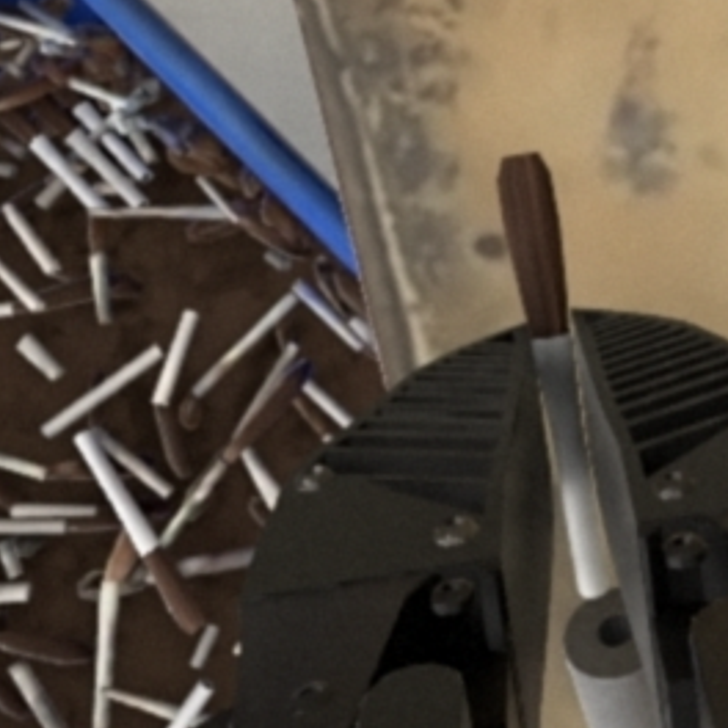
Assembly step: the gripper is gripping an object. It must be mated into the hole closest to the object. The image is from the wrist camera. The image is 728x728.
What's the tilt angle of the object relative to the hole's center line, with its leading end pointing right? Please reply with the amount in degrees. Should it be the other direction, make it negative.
-6.4
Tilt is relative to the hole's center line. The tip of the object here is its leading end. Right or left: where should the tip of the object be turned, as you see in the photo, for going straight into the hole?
right
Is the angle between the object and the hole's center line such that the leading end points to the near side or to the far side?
Near side
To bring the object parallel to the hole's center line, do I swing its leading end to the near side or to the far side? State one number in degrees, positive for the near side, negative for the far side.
-12.7
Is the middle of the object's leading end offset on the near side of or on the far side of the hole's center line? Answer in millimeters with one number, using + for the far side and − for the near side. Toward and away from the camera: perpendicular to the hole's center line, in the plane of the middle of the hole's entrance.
-0.9
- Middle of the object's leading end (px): (594, 588)
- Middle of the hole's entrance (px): (615, 631)
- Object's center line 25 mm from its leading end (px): (567, 432)
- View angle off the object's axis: 56.0°
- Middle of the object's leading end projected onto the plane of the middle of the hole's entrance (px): (609, 638)
